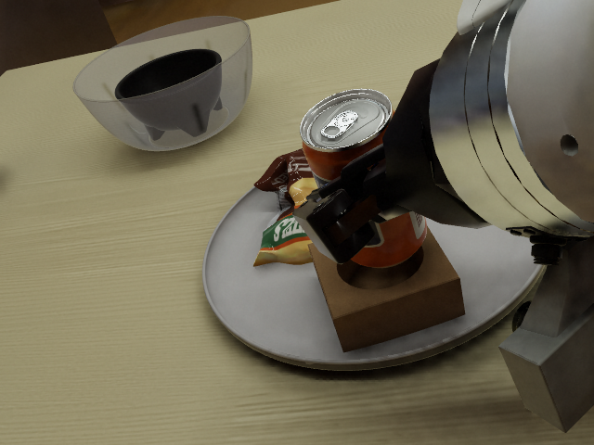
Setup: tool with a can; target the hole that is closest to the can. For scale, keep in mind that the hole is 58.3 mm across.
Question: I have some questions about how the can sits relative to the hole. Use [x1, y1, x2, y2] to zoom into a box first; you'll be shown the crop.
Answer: [210, 20, 570, 380]
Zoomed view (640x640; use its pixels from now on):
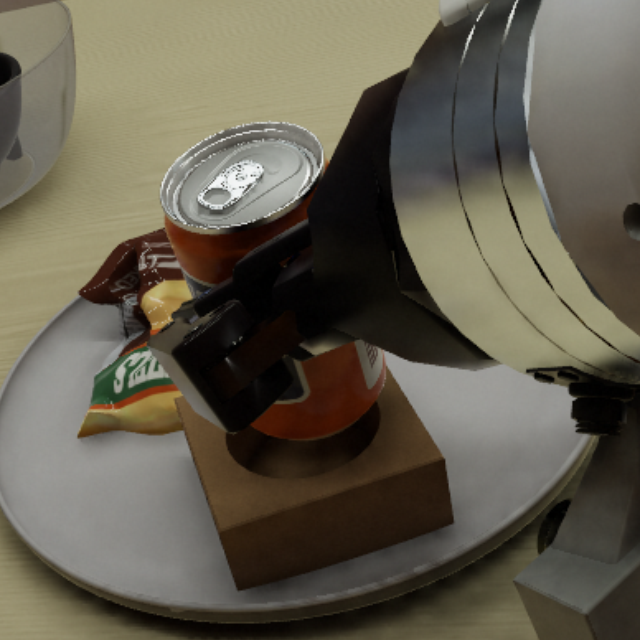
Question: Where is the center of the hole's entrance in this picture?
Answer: (301, 424)
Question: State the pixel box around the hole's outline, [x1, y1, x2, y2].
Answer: [225, 374, 380, 478]
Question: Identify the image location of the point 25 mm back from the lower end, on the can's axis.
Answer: (298, 348)
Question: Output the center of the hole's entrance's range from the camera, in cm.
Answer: 44.4 cm
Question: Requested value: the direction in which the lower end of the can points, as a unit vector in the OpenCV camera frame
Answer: [0.31, 0.69, 0.66]
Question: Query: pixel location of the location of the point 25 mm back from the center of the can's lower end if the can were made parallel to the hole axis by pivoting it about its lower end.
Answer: (302, 341)
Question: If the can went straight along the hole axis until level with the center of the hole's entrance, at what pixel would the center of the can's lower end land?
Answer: (316, 406)
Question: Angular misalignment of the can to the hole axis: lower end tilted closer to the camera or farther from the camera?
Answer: farther
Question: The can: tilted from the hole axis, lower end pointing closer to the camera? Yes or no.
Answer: no
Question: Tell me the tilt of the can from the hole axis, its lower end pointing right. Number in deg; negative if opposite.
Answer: +4
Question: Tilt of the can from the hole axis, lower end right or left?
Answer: right
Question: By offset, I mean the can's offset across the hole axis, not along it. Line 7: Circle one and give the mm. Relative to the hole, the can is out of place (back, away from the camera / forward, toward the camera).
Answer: Back, away from the camera, 8.1 mm
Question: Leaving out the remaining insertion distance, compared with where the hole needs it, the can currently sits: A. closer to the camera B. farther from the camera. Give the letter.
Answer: B
